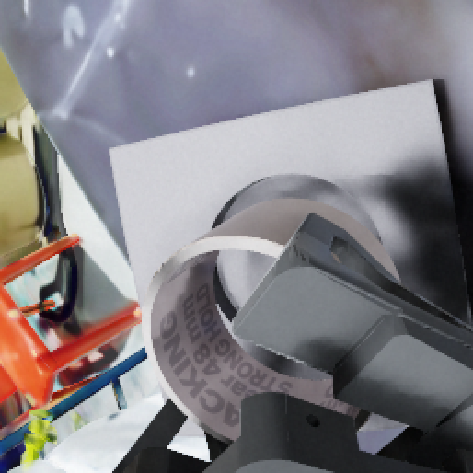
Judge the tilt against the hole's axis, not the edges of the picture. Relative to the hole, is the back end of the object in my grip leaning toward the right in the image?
No
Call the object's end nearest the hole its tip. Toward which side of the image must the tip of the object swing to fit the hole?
Left
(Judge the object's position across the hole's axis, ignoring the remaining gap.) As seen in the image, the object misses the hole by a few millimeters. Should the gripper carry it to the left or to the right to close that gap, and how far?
To the left, 9.3 mm
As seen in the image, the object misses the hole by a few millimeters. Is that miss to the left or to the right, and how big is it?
To the right, 9.3 mm
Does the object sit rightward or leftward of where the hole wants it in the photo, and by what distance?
Rightward, 9.3 mm
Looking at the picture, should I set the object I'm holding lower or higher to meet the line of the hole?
higher
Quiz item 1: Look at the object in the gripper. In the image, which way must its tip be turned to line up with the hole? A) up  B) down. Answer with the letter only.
B
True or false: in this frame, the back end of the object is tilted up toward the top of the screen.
False
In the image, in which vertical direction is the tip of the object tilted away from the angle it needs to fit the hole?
Up
